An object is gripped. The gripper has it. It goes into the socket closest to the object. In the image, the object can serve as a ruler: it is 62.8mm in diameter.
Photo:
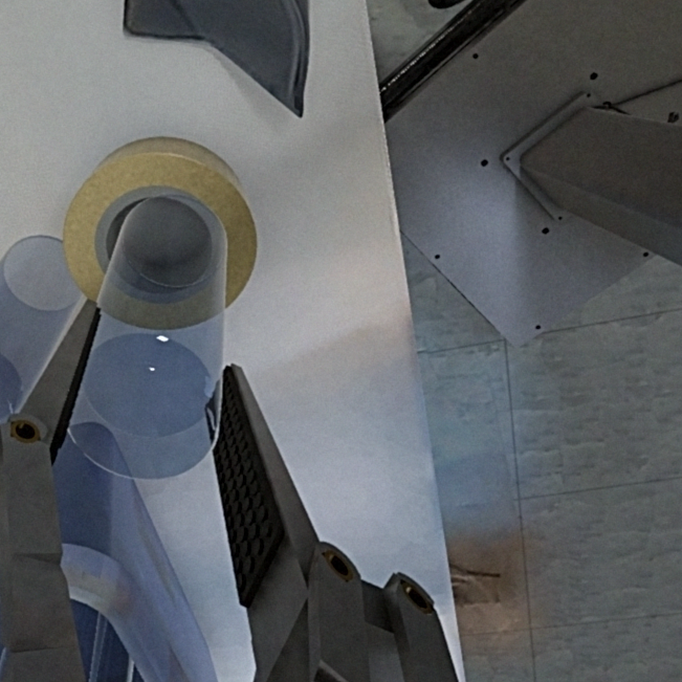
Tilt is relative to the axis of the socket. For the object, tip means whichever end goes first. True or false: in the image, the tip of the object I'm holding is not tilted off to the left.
True
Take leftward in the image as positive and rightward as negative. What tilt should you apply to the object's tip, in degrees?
2°
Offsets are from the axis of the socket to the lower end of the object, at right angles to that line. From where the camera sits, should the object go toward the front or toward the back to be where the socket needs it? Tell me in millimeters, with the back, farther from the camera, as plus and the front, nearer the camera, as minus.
+6.6 mm
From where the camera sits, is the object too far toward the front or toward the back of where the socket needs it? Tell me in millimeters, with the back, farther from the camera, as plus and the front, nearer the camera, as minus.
-6.6 mm
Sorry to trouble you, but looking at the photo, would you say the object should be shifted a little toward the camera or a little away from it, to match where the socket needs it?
away
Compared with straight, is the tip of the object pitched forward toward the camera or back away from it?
The tip is pitched forward toward the camera.
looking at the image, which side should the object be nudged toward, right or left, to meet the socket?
left
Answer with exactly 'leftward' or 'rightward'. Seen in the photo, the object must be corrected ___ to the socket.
leftward
